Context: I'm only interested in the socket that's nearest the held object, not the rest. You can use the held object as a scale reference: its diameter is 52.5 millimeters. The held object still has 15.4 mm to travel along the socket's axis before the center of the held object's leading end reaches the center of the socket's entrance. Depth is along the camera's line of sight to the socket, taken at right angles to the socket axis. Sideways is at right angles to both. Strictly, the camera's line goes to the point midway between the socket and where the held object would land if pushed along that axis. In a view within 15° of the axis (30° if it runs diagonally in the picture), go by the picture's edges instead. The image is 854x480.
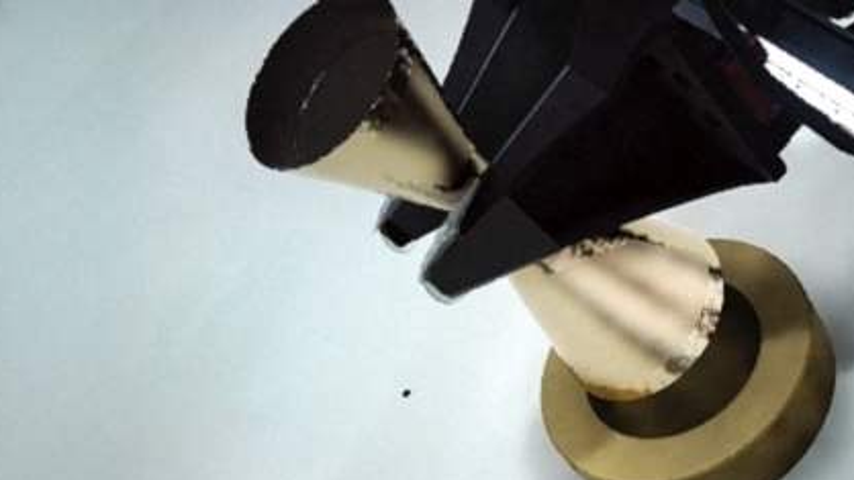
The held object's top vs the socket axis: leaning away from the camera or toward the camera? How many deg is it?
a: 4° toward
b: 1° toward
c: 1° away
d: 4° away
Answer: a
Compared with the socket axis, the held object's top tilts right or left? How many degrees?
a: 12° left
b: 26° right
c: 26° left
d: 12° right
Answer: a
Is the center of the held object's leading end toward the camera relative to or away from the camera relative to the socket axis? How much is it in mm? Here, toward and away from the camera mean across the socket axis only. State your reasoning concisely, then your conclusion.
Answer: Bottom at (639, 310), socket at (671, 355)
Gap along the axis ≈ 15.4 mm
Pushed straight in, it lands at (662, 341)
Its miss has a component of 16.9 px away from the camera
Scale that way ≈ 2.65 px/mm
Offset = 16.9 / 2.65 = 6.4 mm
Answer: away, 6.4 mm
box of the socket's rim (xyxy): [584, 277, 761, 438]
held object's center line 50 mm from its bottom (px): (530, 230)
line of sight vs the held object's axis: 42°
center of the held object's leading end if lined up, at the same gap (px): (648, 325)
